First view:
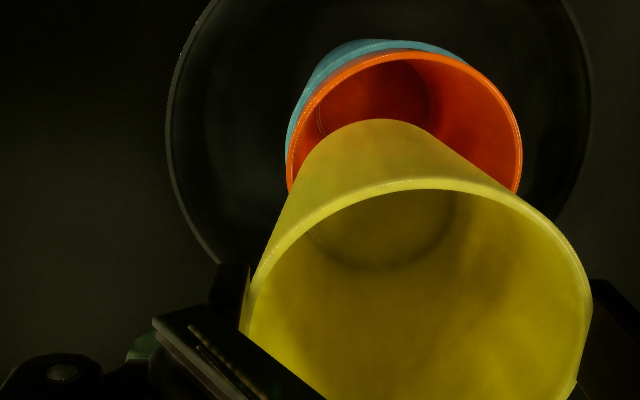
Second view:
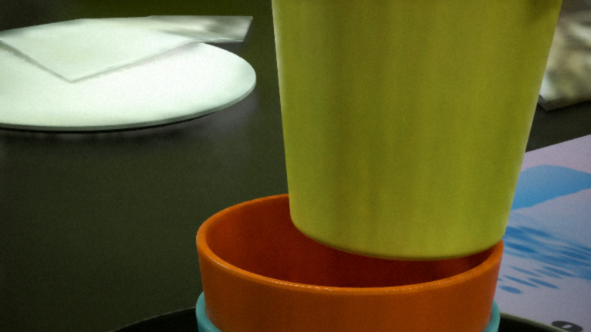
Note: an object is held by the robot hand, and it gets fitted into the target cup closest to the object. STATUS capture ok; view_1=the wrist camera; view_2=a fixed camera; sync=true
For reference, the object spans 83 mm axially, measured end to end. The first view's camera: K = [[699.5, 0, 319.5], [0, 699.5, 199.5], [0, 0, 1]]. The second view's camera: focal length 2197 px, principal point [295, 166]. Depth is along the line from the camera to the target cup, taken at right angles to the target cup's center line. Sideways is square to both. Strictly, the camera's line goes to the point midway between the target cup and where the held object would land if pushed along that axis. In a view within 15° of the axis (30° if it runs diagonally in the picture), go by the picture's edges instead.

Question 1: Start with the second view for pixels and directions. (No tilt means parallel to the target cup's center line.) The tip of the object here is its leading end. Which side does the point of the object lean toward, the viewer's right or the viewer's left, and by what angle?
The viewer's left, 2.5°
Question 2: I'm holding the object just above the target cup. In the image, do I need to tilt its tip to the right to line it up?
Yes
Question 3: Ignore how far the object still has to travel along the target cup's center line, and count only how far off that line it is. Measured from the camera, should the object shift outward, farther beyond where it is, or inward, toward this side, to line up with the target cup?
Inward
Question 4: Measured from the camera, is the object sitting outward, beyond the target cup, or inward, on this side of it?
Outward
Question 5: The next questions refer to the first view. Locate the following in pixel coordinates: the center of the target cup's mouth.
[405, 171]
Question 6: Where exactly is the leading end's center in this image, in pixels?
[376, 197]
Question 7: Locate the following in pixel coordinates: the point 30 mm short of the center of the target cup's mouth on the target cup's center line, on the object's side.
[424, 205]
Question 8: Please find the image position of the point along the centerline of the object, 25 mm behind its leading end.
[385, 230]
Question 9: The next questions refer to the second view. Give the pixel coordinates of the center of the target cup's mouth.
[350, 236]
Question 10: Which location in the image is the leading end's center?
[397, 227]
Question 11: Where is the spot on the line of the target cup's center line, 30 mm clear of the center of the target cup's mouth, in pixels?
[352, 123]
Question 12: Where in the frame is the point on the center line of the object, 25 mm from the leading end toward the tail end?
[404, 133]
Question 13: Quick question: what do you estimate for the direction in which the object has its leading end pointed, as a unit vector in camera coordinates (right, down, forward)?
[-0.06, 0.95, 0.29]
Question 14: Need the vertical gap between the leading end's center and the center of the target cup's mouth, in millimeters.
1.5
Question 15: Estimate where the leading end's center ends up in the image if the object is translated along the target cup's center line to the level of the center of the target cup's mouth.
[397, 232]
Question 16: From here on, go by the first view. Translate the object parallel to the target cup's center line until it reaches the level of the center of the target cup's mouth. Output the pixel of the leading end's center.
[376, 196]
